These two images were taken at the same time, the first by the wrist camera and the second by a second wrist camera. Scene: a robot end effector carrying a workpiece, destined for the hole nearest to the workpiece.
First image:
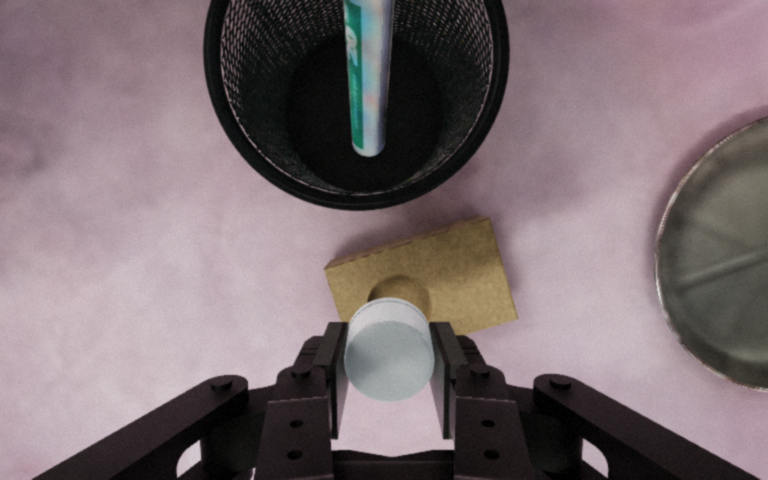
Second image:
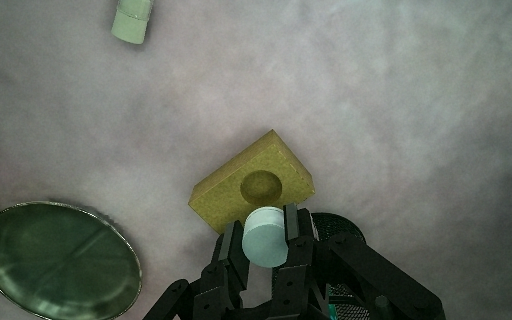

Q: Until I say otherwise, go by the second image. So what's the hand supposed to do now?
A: Swing the workpiece's back end 3 degrees right and 7 degrees away from the camera, pivoting on its leading end. Move the workpiece 5.4 mm left. Then slide it straight in.
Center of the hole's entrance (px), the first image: (399, 306)
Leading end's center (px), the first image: (388, 336)
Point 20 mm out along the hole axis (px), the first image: (400, 318)
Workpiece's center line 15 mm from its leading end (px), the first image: (389, 356)
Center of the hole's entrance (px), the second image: (261, 188)
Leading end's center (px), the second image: (269, 228)
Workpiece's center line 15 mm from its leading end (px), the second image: (268, 242)
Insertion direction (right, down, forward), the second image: [0.02, -0.45, 0.90]
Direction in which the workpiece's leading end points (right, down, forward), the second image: [0.07, -0.33, 0.94]
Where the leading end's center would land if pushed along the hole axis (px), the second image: (268, 188)
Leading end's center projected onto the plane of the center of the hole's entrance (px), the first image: (388, 303)
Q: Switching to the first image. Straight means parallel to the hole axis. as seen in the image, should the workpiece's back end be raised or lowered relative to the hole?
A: it should be raised.
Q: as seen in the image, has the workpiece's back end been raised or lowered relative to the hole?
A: it's been lowered.
